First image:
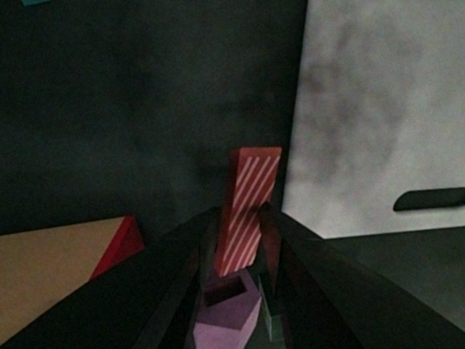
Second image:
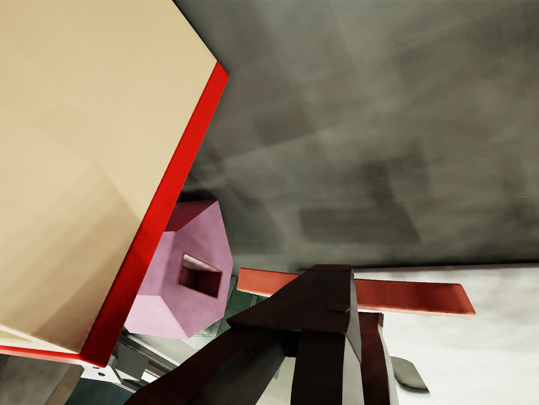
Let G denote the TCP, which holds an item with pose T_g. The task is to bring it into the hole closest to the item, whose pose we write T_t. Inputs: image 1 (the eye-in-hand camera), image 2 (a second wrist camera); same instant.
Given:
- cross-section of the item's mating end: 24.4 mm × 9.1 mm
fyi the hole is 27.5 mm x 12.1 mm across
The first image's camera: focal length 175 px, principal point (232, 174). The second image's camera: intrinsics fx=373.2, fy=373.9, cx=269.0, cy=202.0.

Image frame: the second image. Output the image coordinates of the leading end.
(251, 282)

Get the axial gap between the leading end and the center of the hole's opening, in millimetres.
22.1

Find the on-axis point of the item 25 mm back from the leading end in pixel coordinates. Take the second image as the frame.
(309, 288)

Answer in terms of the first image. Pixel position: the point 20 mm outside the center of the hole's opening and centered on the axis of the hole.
(226, 269)

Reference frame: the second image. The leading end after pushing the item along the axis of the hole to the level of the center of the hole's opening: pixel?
(207, 281)

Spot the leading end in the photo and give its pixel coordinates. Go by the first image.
(233, 265)

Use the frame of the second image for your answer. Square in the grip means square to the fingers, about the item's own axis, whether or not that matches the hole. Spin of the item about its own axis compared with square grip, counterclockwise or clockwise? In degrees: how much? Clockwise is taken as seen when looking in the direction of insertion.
33° counterclockwise

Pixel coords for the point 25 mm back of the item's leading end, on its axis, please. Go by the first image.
(239, 235)

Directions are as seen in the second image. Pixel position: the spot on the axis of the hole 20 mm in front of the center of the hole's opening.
(241, 278)

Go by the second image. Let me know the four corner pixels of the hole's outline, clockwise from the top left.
(184, 253), (222, 272), (217, 298), (177, 283)

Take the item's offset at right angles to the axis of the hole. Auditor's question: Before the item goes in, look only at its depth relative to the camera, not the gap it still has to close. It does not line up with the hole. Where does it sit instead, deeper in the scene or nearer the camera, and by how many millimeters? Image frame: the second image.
Deeper in the scene, 4.4 mm

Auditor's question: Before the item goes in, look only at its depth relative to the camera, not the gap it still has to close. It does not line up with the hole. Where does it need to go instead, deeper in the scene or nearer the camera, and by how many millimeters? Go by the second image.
Nearer the camera, 4.4 mm

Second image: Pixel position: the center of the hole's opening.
(201, 277)

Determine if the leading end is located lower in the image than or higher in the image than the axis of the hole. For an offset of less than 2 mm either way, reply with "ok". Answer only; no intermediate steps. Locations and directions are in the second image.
ok

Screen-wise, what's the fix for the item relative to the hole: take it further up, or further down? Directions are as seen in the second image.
Take it further up on the screen.

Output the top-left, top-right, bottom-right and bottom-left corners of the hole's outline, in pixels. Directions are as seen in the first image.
(202, 288), (239, 276), (246, 291), (207, 306)

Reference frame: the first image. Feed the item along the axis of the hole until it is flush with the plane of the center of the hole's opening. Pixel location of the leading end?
(231, 288)

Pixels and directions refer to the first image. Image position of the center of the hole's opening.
(224, 290)

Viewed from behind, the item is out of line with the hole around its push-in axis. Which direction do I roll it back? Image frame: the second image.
Clockwise

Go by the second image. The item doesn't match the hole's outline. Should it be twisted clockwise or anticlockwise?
clockwise

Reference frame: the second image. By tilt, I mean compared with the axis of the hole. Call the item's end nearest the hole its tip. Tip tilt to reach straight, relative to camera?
2° away from the camera.

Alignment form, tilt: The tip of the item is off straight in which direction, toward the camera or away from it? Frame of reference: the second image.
The tip is off straight by 2° toward the camera.

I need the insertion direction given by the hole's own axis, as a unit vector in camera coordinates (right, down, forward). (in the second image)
[-0.88, 0.07, 0.46]

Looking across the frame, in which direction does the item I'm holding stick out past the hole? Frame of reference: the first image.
To the right.

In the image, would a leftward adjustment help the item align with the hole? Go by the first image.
Yes
